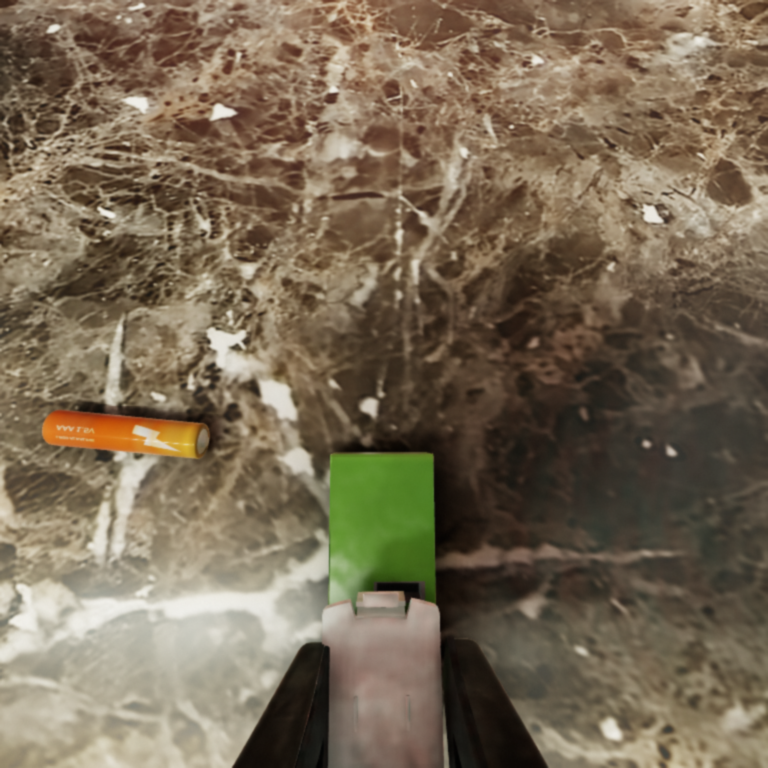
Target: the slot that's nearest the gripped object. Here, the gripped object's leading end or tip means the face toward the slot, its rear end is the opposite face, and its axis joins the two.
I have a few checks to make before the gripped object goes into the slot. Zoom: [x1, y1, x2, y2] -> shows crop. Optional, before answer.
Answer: [330, 510, 480, 660]
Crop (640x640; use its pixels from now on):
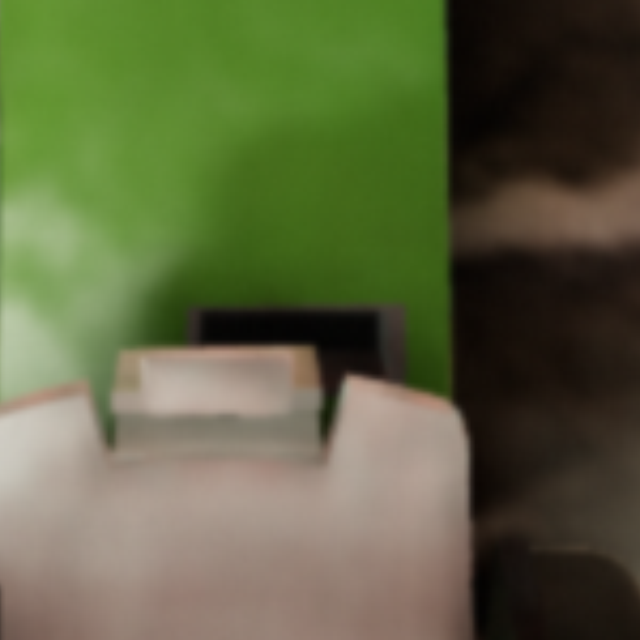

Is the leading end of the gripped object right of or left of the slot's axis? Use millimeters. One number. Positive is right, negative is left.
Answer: -4.6

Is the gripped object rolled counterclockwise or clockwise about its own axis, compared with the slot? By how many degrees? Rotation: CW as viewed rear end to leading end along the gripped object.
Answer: 1 deg counterclockwise

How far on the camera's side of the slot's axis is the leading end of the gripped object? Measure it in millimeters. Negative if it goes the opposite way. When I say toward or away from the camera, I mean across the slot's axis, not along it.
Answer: 4.0

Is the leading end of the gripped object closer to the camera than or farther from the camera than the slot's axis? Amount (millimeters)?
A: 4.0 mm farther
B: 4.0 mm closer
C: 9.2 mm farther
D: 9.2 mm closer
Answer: B

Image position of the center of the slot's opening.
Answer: (296, 350)

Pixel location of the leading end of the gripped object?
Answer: (217, 360)

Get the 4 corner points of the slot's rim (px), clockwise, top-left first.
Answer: (202, 313), (389, 310), (390, 387), (202, 389)

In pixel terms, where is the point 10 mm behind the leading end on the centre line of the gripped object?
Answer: (217, 434)

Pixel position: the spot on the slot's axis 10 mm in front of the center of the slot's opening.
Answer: (308, 417)

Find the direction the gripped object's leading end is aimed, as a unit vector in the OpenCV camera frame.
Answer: [-0.01, 0.14, 0.99]

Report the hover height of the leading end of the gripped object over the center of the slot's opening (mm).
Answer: 11.0

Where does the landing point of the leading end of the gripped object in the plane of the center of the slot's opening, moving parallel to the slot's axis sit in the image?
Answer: (213, 291)

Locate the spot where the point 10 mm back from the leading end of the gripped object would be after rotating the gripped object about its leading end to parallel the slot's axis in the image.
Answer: (222, 436)

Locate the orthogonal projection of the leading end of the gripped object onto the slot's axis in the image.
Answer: (310, 425)

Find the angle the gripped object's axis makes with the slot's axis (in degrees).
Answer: 1
